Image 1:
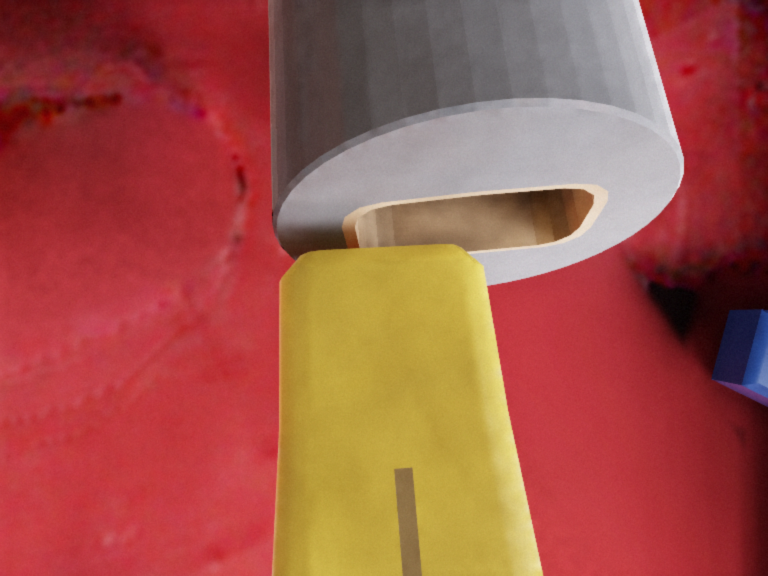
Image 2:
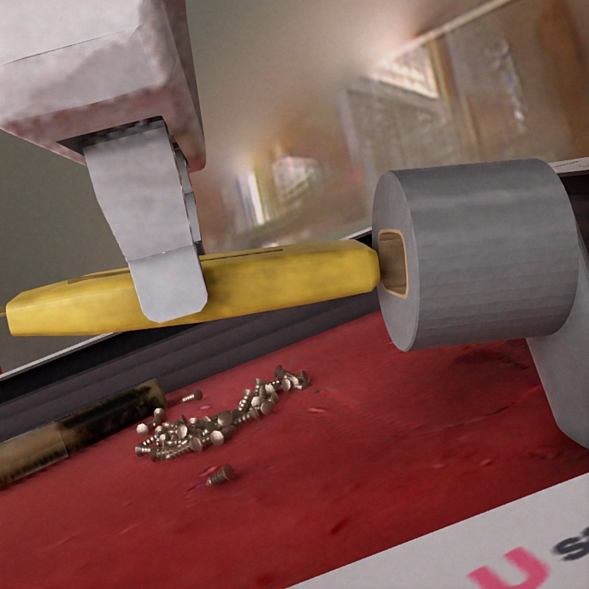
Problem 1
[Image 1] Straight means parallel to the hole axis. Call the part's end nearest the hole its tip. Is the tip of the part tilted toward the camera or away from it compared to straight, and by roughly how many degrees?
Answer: Toward the camera, 3°
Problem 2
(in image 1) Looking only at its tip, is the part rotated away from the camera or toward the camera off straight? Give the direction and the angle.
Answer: Toward the camera, 3°
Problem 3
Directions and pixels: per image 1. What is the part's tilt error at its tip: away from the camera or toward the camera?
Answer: The tip is off by 3° toward the camera.
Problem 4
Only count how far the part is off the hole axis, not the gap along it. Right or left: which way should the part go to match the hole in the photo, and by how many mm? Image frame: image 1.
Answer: Right, 12.9 mm
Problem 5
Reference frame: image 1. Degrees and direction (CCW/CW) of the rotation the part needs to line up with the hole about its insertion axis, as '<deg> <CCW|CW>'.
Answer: 7 CCW
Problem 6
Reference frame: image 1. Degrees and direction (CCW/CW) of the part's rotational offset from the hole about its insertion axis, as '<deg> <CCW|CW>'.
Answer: 7 CW
